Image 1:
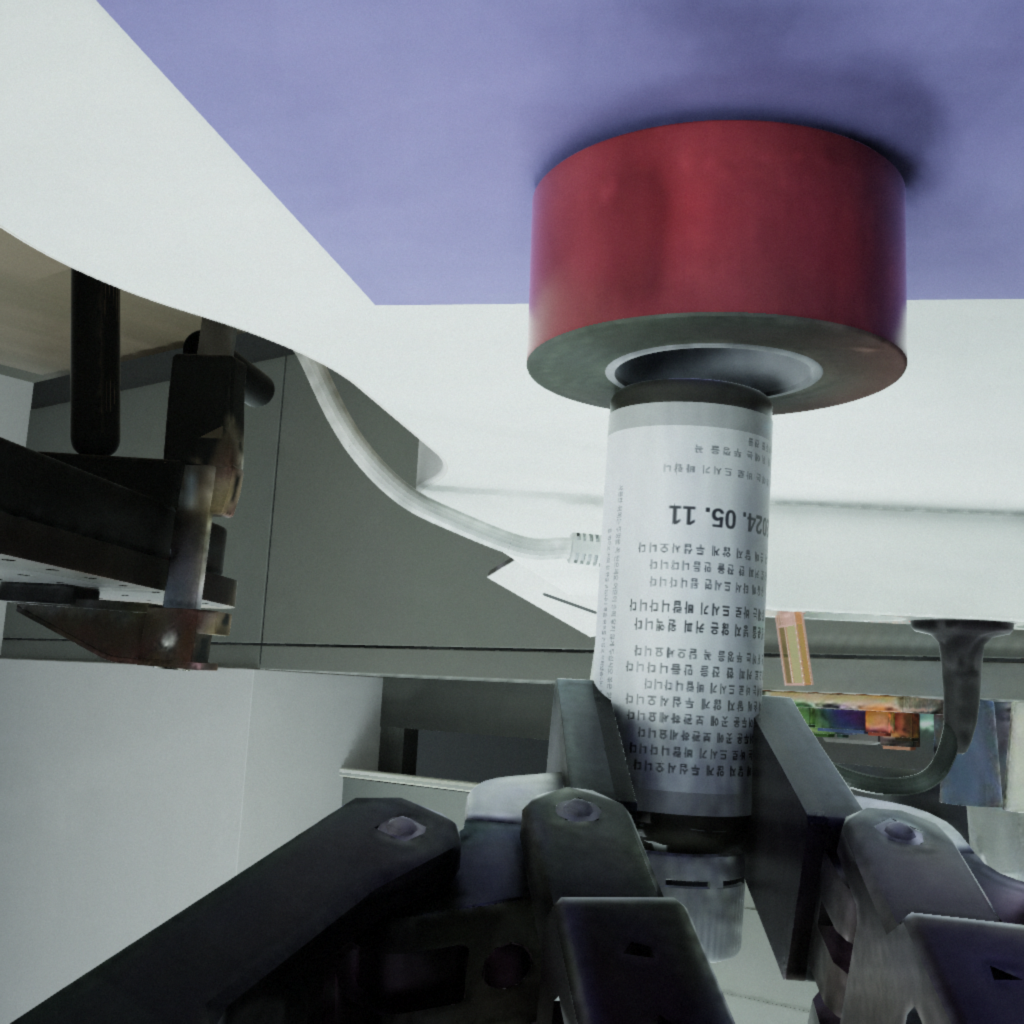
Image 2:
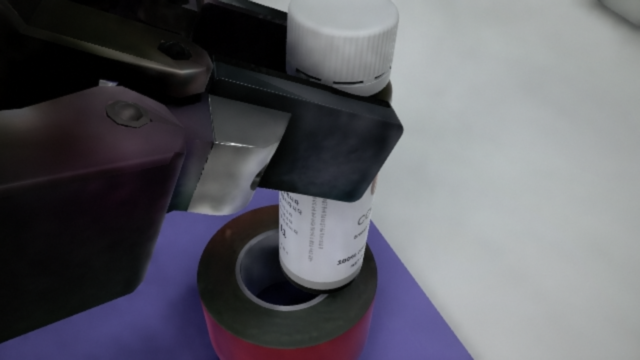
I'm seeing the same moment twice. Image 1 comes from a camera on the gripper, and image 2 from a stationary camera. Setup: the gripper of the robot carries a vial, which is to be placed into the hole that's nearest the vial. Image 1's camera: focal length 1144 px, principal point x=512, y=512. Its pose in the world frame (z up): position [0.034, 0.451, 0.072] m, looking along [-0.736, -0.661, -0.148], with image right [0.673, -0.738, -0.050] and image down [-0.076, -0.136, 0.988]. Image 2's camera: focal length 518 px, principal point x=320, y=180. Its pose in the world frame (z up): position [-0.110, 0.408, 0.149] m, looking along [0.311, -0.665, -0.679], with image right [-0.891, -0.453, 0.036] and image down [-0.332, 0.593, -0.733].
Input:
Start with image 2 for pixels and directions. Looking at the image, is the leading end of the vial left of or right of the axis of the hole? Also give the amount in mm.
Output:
right, 9.5 mm

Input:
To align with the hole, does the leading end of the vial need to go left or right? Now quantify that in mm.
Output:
left, 9.5 mm

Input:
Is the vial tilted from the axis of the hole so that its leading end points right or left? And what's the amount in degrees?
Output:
left, 1.1°

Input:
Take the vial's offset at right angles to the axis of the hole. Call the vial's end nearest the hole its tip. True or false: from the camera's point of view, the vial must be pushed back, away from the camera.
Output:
False

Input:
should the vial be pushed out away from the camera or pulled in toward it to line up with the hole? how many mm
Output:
pulled in toward the camera, 1.1 mm

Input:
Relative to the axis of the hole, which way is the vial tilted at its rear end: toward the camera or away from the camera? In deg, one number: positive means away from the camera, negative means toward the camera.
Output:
-0.9

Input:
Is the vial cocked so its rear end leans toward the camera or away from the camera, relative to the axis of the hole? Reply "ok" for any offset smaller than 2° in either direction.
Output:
ok

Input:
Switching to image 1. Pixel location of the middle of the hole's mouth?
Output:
x=712, y=375

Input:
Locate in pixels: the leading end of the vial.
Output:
x=691, y=395

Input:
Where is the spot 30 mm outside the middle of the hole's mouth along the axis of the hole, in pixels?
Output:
x=707, y=590

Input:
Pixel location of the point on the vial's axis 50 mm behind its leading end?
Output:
x=673, y=739

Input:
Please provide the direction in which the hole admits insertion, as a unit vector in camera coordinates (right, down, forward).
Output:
[0.05, -0.99, 0.15]

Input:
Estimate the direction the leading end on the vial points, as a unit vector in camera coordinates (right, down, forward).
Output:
[0.07, -0.99, 0.13]

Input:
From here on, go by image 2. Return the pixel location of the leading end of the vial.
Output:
x=320, y=262

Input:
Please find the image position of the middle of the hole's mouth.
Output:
x=287, y=265

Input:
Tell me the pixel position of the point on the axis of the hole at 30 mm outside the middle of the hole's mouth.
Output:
x=286, y=191

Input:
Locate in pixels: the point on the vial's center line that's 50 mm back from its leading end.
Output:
x=333, y=125

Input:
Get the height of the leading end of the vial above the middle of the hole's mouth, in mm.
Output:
0.5 mm

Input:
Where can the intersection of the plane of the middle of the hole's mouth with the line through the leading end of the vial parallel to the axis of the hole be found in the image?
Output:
x=320, y=263

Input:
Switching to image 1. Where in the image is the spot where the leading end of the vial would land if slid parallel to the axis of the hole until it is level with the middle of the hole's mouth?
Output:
x=691, y=392

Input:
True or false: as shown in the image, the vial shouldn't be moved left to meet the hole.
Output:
True

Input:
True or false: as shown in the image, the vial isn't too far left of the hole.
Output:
False
